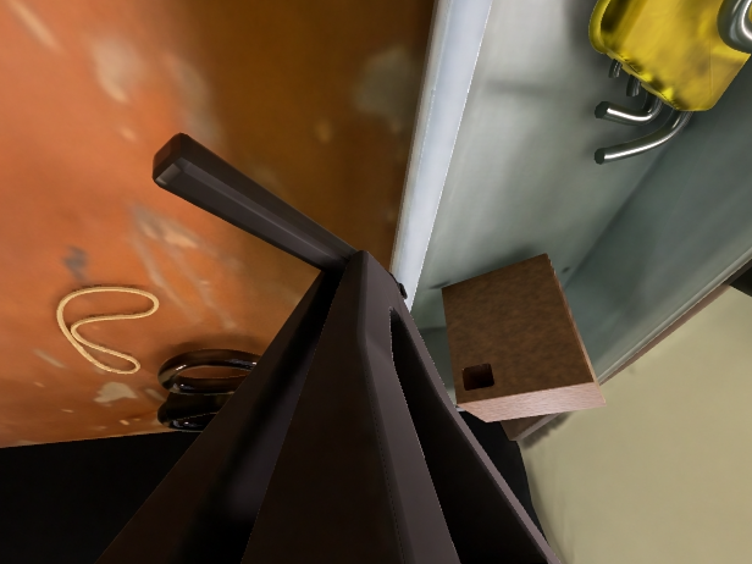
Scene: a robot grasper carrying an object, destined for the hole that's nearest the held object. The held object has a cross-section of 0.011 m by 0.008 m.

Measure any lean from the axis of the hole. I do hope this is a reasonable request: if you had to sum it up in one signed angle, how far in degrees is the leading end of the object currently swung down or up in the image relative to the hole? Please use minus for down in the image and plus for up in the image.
+13°
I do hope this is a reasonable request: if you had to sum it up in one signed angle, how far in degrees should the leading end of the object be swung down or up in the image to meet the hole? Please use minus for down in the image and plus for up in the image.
-13°
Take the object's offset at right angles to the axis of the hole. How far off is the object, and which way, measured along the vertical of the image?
5 mm toward the top
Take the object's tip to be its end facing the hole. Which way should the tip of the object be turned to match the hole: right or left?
Right
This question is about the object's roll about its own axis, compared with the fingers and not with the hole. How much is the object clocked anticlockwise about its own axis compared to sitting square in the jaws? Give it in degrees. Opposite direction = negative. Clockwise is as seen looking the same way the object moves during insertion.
7
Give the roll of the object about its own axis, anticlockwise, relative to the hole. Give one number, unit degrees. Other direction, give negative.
12
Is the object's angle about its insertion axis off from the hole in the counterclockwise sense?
Yes.
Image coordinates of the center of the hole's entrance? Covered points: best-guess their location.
[477, 376]
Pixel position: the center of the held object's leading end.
[389, 295]
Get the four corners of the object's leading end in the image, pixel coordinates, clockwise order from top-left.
[369, 292], [400, 275], [409, 298], [377, 316]
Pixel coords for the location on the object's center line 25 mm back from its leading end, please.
[339, 267]
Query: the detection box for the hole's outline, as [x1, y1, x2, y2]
[461, 362, 494, 391]
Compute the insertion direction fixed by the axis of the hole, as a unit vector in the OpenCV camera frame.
[0.57, 0.49, 0.66]
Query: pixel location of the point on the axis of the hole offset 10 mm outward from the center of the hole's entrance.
[467, 369]
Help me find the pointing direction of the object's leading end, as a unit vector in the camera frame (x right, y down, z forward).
[0.51, 0.31, 0.80]
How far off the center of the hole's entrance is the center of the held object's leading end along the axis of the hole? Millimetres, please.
66 mm
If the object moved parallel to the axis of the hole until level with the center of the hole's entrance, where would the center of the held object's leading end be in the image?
[474, 366]
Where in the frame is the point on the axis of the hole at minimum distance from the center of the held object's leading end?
[391, 308]
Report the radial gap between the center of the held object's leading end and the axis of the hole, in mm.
5 mm
